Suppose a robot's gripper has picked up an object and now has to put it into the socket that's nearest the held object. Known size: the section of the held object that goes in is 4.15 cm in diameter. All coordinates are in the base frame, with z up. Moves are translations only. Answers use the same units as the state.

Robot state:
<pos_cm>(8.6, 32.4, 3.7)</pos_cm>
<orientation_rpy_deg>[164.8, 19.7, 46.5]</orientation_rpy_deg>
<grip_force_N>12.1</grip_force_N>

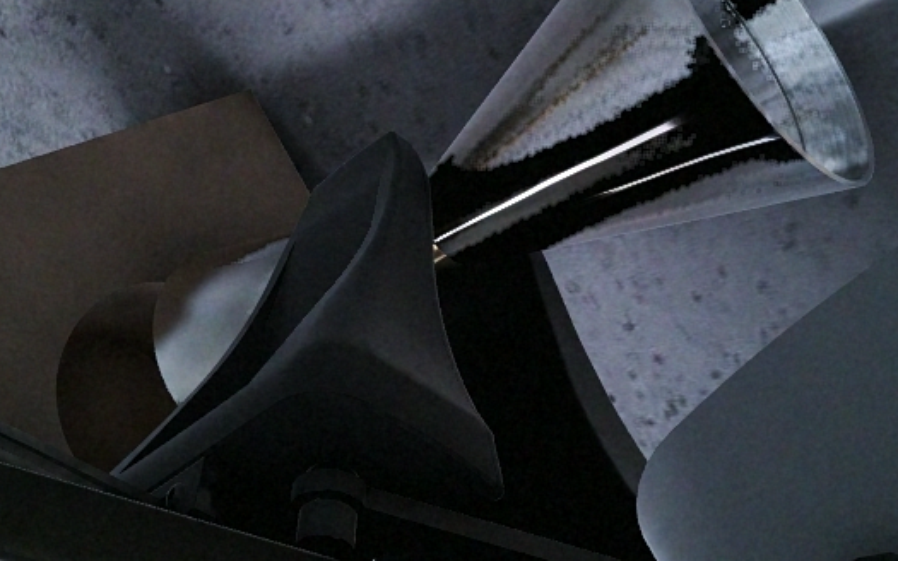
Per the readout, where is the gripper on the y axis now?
32.4
